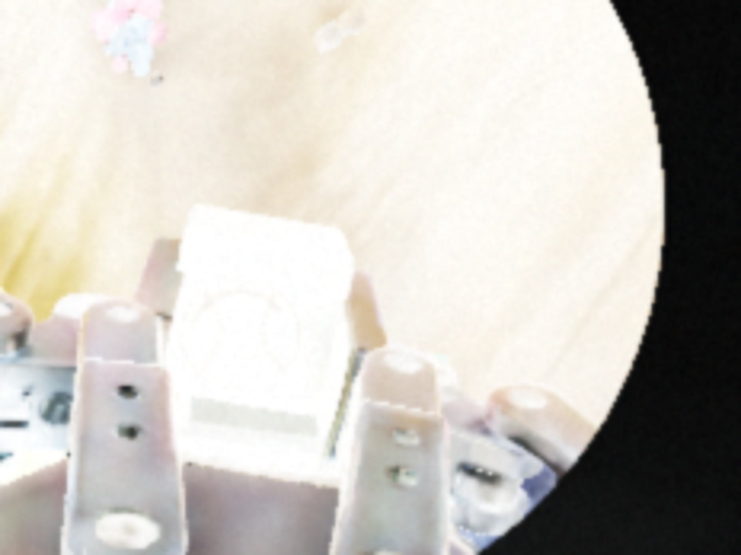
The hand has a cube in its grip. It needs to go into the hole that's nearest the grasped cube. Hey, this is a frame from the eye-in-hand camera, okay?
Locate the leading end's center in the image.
x=240, y=378
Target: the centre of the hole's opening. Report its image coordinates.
x=261, y=402
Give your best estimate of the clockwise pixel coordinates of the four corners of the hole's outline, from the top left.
x=194, y=362, x=343, y=380, x=340, y=448, x=167, y=426
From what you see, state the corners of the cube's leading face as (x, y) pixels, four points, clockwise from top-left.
x=170, y=341, x=313, y=365, x=322, y=420, x=155, y=391
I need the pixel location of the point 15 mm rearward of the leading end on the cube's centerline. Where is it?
x=254, y=305
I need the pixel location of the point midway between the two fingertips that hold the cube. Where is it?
x=253, y=302
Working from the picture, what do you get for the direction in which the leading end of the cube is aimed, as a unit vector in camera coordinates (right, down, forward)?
[-0.16, 0.98, 0.12]
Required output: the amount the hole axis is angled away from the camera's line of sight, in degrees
65
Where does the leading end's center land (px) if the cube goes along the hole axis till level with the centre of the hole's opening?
x=236, y=414
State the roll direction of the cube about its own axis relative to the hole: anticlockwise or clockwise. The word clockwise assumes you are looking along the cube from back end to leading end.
Anticlockwise
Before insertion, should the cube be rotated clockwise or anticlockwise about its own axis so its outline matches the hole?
Clockwise
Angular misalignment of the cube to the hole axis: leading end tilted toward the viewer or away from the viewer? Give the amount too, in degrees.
4 degrees toward
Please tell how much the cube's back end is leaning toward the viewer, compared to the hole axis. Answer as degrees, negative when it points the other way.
-4
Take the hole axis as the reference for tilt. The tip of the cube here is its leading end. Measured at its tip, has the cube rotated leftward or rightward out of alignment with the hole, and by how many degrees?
Leftward, 5°
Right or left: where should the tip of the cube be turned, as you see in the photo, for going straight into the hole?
right
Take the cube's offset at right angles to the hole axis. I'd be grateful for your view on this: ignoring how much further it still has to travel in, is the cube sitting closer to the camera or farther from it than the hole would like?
closer
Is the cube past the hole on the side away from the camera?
No
